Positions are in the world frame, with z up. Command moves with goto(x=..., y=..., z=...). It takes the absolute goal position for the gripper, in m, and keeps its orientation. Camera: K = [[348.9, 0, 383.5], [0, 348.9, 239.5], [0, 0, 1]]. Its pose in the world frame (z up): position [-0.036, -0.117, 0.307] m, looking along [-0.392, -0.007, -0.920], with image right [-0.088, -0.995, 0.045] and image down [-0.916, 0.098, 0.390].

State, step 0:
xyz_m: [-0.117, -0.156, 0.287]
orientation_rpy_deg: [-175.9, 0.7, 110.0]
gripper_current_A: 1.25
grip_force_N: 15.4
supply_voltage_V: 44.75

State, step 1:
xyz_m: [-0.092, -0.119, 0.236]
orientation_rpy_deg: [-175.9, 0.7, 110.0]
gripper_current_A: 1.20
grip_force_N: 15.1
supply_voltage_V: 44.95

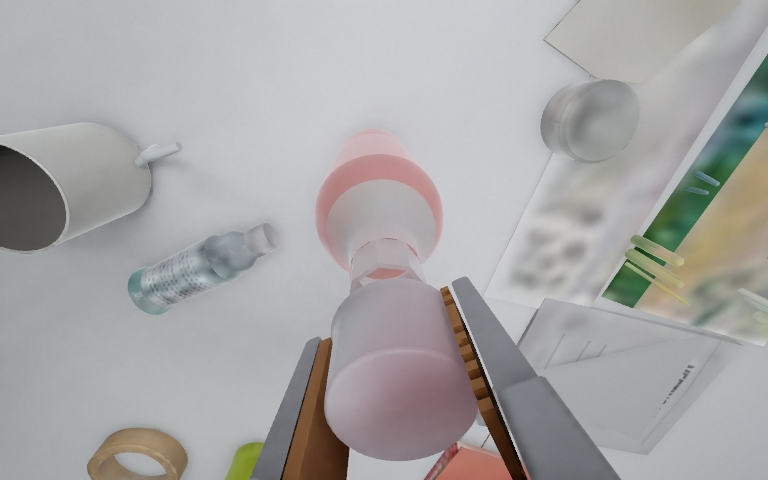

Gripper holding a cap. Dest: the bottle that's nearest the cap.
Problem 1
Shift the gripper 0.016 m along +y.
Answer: goto(x=-0.092, y=-0.103, z=0.236)

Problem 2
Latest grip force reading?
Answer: 15.1 N

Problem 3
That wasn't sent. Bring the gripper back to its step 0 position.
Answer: goto(x=-0.117, y=-0.156, z=0.287)
